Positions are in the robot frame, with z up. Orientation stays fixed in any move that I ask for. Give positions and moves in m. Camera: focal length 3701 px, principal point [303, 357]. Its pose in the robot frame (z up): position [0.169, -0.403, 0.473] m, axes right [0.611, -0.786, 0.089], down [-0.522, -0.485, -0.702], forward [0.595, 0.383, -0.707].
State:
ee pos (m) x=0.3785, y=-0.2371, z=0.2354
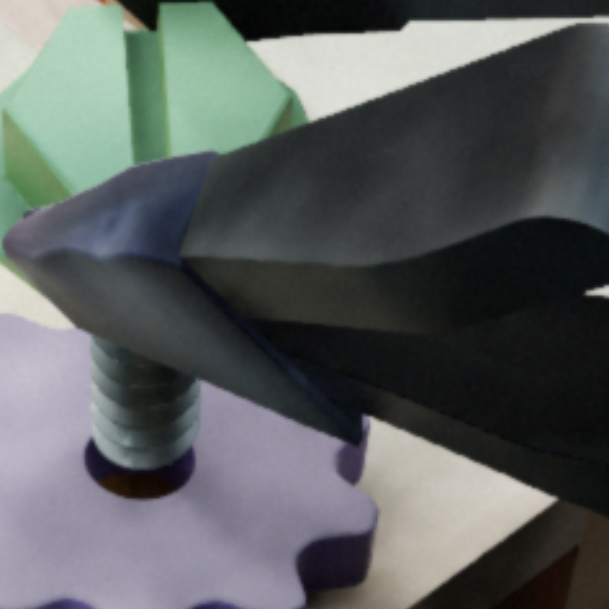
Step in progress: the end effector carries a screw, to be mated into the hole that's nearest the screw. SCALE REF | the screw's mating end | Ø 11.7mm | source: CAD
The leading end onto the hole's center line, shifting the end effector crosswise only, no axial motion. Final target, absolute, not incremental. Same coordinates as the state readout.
x=0.3785, y=-0.2371, z=0.2354
